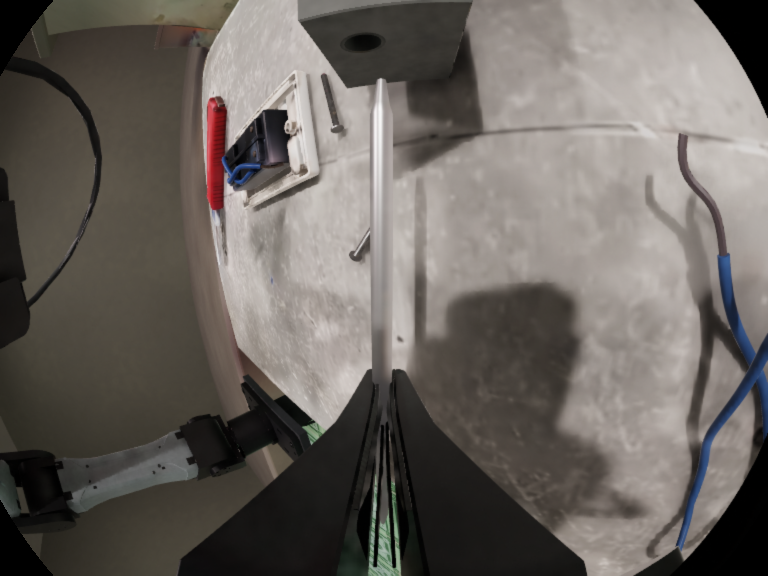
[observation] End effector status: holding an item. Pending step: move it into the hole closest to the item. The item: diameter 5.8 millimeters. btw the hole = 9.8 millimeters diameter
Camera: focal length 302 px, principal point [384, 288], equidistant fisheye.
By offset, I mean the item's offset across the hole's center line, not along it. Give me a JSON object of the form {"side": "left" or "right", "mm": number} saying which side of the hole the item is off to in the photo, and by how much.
{"side": "right", "mm": 3.7}
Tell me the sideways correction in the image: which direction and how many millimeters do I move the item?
Left, 3.7 mm
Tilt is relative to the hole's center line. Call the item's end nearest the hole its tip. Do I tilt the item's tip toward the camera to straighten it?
Yes.
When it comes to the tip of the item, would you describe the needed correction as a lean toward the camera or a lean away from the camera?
Toward
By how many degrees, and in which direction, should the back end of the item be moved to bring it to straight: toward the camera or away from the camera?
2°, away from the camera
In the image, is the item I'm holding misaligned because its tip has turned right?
Yes
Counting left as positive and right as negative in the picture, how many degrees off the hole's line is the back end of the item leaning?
5°
